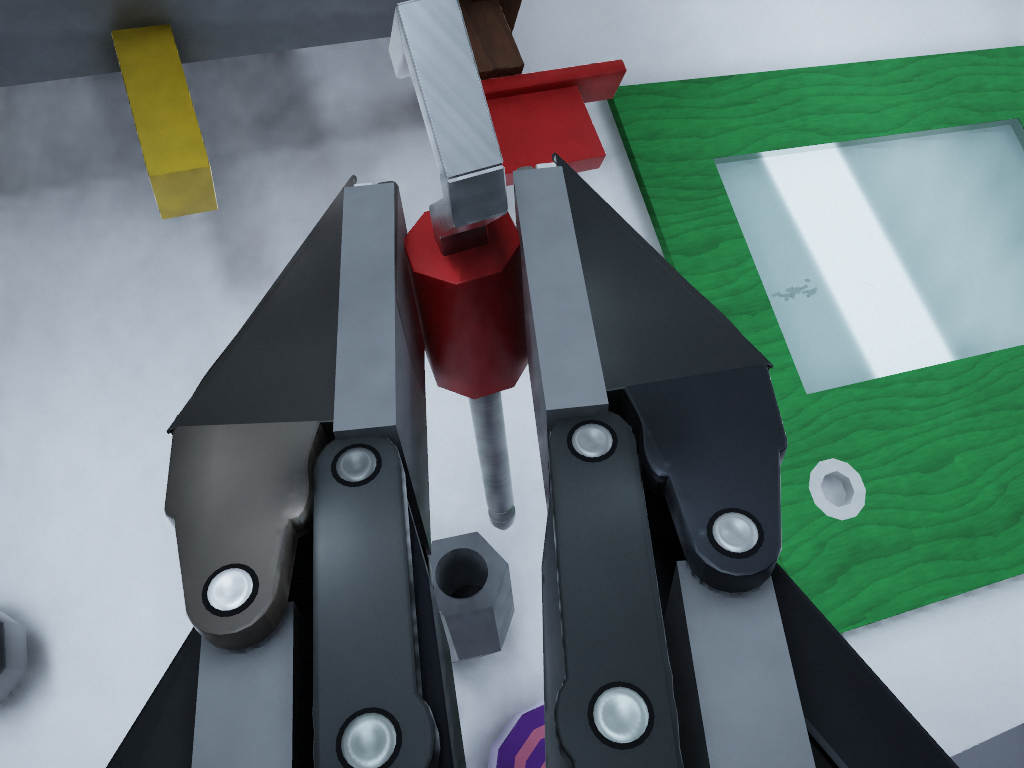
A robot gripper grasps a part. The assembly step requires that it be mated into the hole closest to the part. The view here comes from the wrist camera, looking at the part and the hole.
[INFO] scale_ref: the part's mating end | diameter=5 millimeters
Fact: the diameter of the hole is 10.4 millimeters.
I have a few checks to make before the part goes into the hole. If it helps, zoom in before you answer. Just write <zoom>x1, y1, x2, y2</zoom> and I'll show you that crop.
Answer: <zoom>400, 380, 660, 640</zoom>
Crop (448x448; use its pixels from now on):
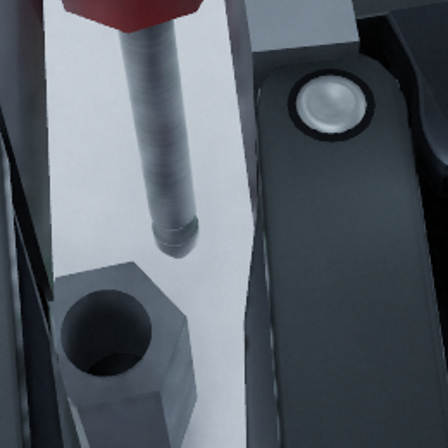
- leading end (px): (179, 251)
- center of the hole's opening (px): (106, 332)
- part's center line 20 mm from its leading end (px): (164, 154)
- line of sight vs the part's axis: 29°
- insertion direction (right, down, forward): [0.05, 0.55, 0.83]
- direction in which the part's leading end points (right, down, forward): [0.06, 0.61, 0.79]
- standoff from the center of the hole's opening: 11 mm
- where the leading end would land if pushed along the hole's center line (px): (184, 290)
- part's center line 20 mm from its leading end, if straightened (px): (168, 166)
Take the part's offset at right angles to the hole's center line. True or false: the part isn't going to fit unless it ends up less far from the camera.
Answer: True
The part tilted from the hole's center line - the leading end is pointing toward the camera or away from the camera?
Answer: toward
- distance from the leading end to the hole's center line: 10 mm
